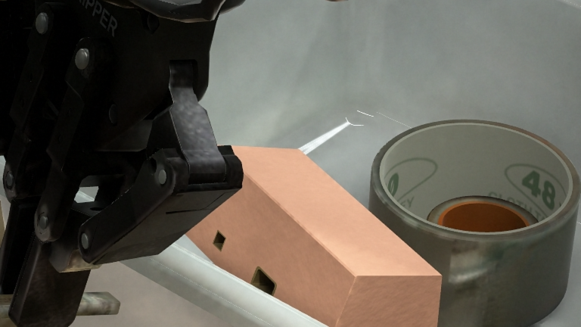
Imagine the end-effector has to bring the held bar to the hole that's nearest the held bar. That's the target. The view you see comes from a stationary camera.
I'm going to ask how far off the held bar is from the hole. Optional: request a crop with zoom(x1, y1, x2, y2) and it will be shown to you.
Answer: zoom(10, 57, 280, 327)
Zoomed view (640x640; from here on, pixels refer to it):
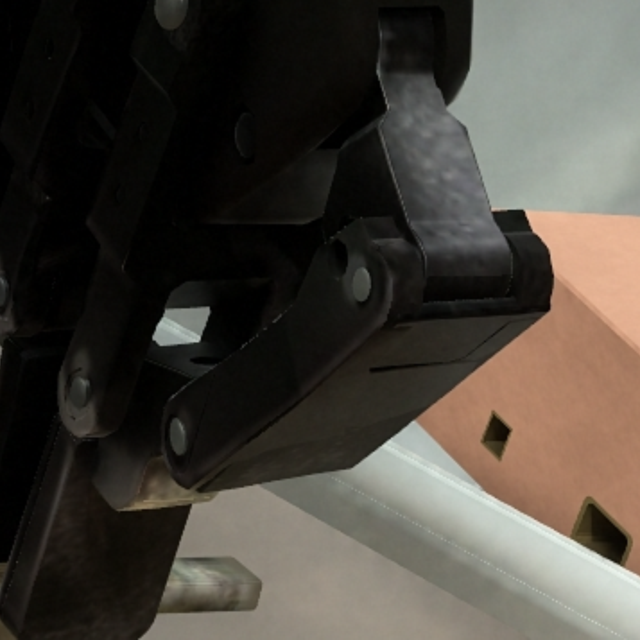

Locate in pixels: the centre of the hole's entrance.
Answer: (601, 539)

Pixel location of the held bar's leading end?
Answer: (244, 583)

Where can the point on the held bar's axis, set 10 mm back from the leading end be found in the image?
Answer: (187, 585)

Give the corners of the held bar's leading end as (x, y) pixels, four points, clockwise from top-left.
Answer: (232, 553), (265, 581), (257, 612), (224, 584)

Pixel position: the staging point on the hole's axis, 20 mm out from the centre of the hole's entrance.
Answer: (498, 540)

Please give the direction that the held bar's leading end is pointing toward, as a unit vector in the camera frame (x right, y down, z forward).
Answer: [0.77, 0.02, 0.64]

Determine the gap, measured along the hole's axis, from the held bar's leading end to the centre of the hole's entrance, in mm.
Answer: 61 mm

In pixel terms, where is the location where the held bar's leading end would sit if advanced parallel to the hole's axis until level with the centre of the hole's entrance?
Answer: (573, 578)

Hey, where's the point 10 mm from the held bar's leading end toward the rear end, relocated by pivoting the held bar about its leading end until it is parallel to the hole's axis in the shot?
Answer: (187, 583)

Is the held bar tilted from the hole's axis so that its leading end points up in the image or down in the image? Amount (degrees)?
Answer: up, 0.9°

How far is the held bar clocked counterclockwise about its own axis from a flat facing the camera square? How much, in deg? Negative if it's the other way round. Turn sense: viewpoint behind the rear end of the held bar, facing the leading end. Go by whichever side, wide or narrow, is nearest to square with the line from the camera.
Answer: -27.0

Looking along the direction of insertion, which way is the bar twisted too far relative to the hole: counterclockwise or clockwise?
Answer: counterclockwise

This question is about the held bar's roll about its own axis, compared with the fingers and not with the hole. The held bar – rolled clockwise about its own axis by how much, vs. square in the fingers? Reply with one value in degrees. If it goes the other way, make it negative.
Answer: -8.5

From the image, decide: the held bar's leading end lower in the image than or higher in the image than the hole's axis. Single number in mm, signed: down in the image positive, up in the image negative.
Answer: 6

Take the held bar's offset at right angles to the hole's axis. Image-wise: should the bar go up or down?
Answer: Up

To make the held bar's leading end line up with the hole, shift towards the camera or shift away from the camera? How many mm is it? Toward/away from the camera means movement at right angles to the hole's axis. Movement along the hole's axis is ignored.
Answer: towards, 7 mm

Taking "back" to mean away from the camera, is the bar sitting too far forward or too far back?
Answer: too far back

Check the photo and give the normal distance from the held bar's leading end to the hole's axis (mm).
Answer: 9 mm
